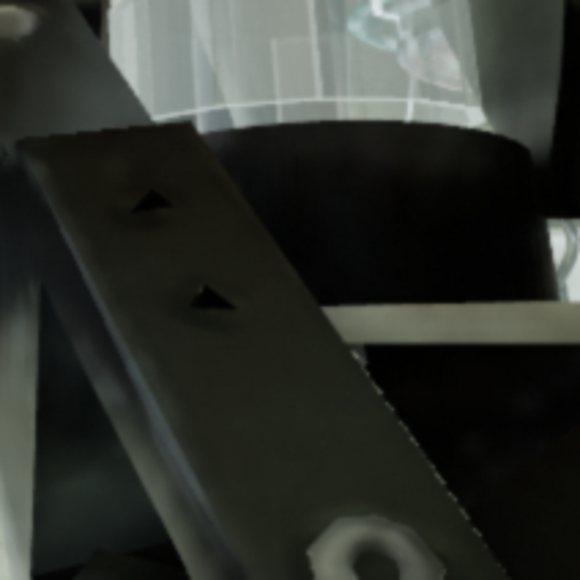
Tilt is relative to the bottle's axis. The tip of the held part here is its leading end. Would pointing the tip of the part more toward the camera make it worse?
No

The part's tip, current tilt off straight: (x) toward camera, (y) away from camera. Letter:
y

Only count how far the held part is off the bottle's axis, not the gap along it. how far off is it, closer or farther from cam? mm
closer, 10.8 mm
